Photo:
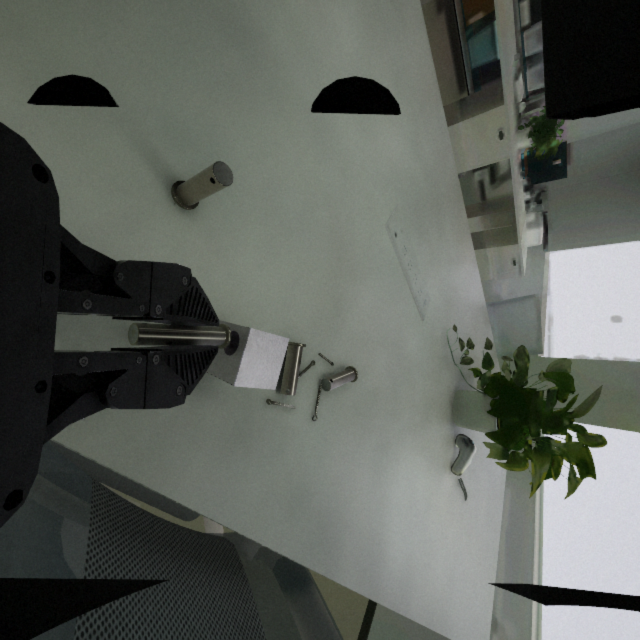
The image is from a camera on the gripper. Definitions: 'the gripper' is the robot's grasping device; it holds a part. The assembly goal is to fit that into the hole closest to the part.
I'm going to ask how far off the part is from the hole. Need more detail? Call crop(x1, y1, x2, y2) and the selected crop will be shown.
crop(140, 260, 310, 430)
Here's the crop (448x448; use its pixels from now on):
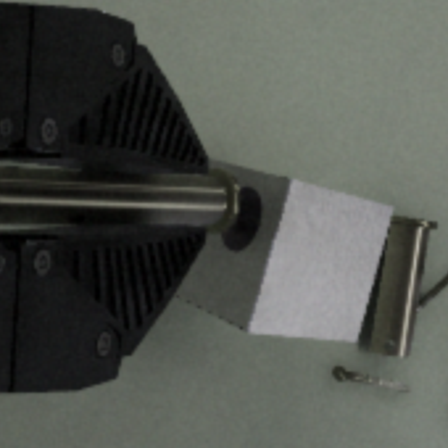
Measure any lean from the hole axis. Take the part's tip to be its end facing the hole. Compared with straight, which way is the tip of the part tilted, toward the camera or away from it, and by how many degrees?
Away from the camera, 6°
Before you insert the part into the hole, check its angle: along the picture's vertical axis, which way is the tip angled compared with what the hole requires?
Up
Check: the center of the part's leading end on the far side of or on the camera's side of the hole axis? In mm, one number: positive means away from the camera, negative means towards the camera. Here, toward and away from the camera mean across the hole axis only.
-3
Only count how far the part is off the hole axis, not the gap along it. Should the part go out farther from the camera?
Yes
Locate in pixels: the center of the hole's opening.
(240, 218)
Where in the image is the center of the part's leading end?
(220, 200)
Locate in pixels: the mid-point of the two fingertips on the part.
(154, 199)
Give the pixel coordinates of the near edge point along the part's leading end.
(241, 204)
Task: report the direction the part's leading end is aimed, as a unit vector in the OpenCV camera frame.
[0.56, 0.06, 0.82]
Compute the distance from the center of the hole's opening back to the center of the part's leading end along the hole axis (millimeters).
10 mm
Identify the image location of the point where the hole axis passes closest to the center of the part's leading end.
(210, 212)
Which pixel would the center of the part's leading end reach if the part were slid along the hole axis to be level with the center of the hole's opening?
(250, 207)
